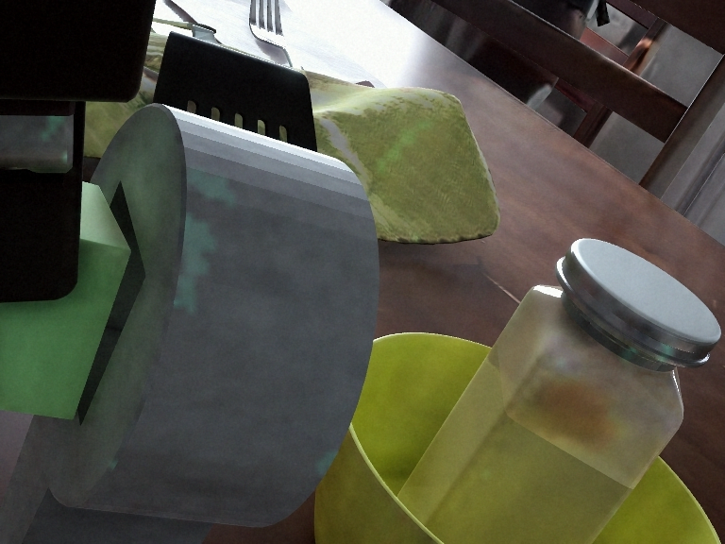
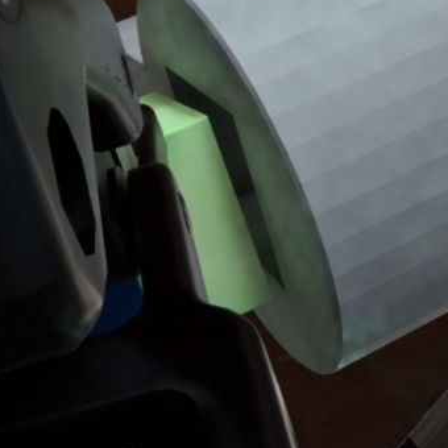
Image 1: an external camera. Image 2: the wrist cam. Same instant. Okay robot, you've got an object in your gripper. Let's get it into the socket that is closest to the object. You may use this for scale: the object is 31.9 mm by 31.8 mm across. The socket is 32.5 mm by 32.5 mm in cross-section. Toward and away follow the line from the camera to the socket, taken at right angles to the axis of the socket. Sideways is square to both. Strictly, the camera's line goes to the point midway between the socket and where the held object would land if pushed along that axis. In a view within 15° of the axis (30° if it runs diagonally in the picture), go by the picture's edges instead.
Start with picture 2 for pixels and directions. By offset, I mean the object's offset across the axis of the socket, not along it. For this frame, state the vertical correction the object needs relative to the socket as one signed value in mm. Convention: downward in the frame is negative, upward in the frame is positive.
+1.8 mm
